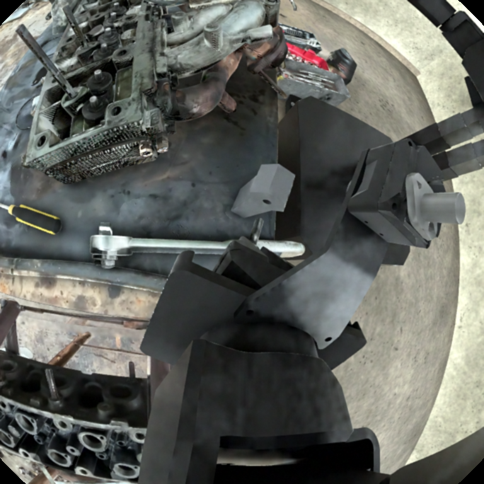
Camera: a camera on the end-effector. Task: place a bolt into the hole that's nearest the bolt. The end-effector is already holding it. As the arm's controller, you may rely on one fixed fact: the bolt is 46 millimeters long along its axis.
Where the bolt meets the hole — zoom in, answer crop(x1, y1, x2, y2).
crop(220, 160, 320, 260)
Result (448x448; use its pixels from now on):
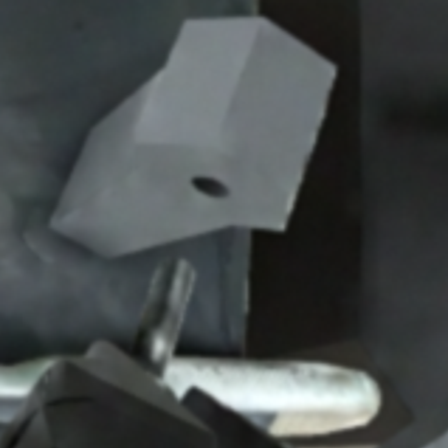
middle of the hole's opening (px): [210, 187]
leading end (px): [176, 270]
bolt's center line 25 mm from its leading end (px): [147, 362]
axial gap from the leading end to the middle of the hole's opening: 18.5 mm
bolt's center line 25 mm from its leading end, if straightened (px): [132, 381]
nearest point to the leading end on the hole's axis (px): [179, 265]
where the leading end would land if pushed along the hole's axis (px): [206, 193]

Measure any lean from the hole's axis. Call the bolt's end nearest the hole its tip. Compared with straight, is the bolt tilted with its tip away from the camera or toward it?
It's tilted with its tip away from the camera.

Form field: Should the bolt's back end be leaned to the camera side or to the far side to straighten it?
The back end should be leaned 25° to the far side.

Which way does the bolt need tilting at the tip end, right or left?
Right

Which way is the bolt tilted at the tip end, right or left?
Left

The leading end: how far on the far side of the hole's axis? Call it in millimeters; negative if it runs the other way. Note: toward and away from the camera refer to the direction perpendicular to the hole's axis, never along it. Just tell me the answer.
3.5
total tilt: 25°
